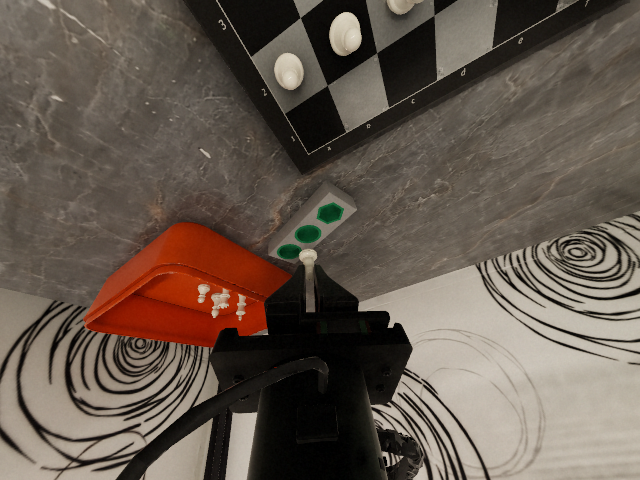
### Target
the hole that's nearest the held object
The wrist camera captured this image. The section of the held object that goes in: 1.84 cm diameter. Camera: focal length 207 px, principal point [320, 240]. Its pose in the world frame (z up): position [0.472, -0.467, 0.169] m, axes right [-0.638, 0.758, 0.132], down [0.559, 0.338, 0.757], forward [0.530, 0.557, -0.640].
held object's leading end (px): [307, 253]
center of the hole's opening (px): [308, 234]
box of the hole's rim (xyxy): [297, 226, 318, 241]
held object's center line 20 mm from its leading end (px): [309, 270]
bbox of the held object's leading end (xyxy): [299, 248, 316, 258]
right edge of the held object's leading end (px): [316, 252]
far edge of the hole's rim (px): [308, 241]
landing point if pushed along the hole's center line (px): [306, 237]
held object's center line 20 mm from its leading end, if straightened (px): [309, 269]

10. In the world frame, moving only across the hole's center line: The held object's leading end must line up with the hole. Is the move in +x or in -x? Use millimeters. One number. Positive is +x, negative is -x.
-5.6

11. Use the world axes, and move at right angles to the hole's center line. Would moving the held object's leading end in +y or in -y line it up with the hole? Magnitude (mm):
1.4 mm -y

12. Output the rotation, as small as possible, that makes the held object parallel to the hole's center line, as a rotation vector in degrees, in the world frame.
[0, -2, 0]

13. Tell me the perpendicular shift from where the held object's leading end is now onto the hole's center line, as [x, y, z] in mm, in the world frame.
[-5.6, -1.4, 0.0]

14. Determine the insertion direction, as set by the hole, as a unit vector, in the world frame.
[0.00, 0.00, -1.00]

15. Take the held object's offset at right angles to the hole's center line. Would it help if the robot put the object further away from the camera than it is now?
No

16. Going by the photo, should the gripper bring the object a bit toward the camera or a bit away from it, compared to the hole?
A bit toward the camera, 5.1 mm.
